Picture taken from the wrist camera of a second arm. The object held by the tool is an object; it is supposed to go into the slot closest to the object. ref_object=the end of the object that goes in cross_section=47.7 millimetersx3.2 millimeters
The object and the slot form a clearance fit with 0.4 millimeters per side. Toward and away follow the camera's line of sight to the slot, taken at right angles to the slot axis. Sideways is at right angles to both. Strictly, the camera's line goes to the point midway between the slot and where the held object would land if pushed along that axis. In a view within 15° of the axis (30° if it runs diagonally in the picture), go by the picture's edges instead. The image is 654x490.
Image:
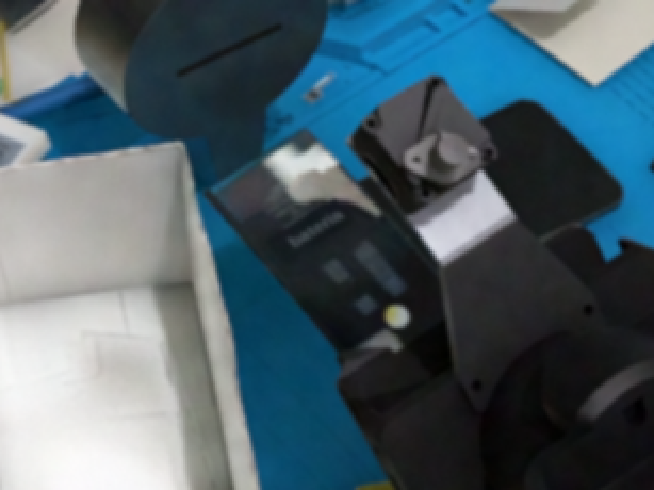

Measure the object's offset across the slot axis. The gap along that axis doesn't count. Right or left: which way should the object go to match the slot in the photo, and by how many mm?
Right, 23.2 mm
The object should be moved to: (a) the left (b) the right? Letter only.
b
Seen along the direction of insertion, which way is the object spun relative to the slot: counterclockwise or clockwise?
It's spun counterclockwise.
